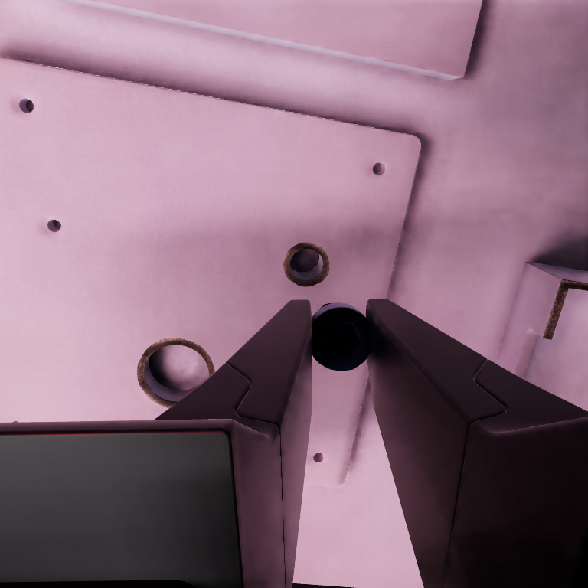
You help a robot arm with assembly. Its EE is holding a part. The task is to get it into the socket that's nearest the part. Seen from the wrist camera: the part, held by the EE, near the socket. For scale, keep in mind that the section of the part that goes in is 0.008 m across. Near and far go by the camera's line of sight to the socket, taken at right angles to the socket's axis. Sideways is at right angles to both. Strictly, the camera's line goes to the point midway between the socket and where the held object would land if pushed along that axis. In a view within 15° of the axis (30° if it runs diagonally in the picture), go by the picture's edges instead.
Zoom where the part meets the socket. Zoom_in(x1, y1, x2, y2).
zoom_in(210, 220, 410, 420)
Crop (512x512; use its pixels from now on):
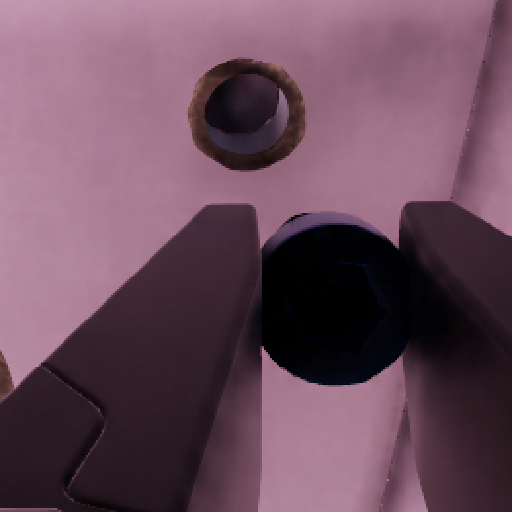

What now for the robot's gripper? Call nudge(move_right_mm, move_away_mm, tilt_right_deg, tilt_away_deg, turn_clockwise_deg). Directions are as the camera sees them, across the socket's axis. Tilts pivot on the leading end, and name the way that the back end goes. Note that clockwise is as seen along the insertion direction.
nudge(-0.3, -8.5, 0, 13, 0)
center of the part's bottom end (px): x=311, y=253
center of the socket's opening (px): x=247, y=115
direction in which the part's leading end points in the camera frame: [0.01, -0.09, 1.00]
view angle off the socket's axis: 15.3 degrees
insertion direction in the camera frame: [-0.08, -0.29, 0.95]
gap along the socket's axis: 23.6 mm
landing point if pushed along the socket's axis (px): x=279, y=182
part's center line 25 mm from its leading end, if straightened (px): x=359, y=362
